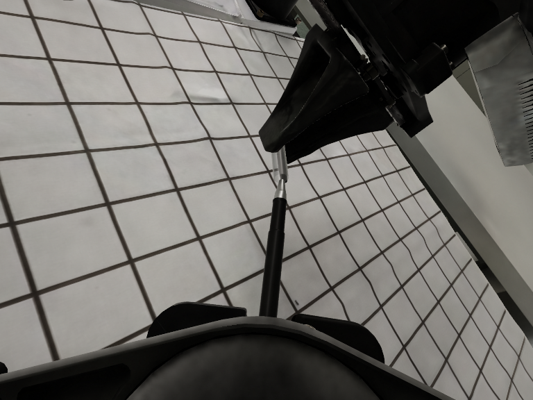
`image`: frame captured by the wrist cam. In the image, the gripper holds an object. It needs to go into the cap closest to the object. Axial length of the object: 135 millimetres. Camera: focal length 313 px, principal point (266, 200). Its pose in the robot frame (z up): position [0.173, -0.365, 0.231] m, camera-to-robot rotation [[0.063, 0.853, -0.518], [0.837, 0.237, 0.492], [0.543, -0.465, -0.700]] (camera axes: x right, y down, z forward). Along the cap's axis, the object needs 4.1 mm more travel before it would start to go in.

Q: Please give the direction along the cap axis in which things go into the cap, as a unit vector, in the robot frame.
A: [-1.00, 0.00, -0.01]

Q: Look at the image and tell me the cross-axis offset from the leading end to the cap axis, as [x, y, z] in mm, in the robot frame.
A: [0.0, 1.9, -2.9]

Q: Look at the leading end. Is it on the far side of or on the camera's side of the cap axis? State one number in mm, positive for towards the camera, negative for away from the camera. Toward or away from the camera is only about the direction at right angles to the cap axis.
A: +3.5

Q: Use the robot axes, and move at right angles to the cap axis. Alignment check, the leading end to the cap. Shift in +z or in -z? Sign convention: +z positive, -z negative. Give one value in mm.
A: -2.9

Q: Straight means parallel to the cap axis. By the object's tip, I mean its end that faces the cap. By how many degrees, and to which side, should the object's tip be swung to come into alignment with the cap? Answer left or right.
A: 9.8 degrees, left

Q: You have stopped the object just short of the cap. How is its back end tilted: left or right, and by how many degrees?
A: Left, 9.8°

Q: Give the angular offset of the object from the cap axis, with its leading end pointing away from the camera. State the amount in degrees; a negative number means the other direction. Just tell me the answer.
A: +2.7

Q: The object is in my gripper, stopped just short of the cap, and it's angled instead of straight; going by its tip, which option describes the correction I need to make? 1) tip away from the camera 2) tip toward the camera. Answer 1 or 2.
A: 2
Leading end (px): (282, 180)
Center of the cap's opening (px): (281, 178)
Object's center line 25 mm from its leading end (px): (278, 215)
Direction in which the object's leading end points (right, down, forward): [0.11, -0.83, 0.54]
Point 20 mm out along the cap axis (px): (284, 205)
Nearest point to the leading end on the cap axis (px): (281, 183)
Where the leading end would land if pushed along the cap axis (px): (281, 175)
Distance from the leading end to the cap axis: 3.5 mm
